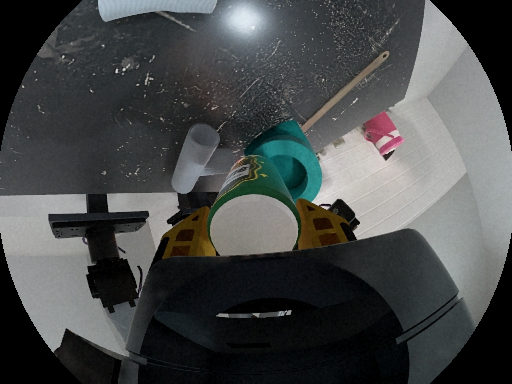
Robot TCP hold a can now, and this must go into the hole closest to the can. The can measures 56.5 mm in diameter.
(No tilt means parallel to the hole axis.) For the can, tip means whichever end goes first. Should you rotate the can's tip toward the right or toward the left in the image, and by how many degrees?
Toward the right, 10°

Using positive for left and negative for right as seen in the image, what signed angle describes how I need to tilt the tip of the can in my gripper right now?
-10°

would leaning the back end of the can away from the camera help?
yes

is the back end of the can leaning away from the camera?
no

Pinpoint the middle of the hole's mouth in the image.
(282, 179)

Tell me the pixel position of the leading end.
(254, 177)

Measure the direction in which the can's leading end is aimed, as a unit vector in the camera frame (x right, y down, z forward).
[-0.01, -0.36, 0.93]

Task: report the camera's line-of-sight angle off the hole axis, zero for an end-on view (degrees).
23°

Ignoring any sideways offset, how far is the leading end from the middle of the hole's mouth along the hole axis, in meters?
Unclear from this far: probably 0.000 to 0.016 m. A closer look would settle it.

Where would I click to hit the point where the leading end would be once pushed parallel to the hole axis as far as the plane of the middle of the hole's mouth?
(255, 174)

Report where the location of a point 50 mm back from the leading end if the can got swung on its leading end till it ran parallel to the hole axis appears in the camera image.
(241, 197)
